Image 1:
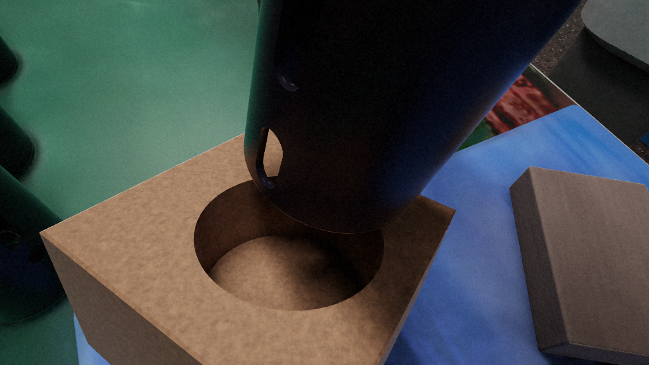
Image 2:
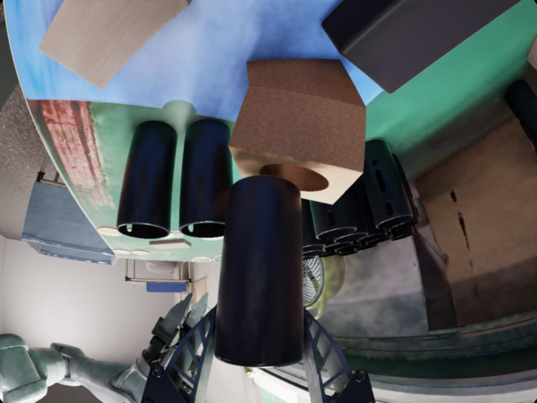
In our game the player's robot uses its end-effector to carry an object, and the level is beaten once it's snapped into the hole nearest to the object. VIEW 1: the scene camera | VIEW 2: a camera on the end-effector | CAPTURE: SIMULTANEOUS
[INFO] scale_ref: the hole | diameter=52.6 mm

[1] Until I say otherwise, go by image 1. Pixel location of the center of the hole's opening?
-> (292, 229)
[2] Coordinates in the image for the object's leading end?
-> (333, 155)
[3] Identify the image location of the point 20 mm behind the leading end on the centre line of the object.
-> (355, 105)
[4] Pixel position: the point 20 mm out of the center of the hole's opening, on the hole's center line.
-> (299, 171)
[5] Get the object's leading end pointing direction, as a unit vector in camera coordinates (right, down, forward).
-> [-0.25, 0.57, 0.78]
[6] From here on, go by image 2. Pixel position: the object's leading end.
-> (264, 195)
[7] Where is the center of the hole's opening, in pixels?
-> (293, 179)
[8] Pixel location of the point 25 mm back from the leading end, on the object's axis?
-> (263, 226)
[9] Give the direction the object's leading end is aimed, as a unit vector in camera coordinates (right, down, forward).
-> [0.03, -0.87, 0.49]
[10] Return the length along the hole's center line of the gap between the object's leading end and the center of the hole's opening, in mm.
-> 16.4 mm
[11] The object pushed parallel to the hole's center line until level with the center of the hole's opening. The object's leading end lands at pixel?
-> (269, 174)
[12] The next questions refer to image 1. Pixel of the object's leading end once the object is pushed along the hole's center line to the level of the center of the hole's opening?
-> (325, 199)
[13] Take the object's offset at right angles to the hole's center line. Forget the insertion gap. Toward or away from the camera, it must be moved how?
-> Toward the camera
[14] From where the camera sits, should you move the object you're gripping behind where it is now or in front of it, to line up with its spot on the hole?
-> In front
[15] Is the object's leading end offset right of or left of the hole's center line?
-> right
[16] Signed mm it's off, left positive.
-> -8.6 mm
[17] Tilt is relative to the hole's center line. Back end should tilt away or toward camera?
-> away
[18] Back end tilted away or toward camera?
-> toward
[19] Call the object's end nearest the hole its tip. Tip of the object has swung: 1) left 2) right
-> 1
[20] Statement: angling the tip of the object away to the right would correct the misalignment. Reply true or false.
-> true
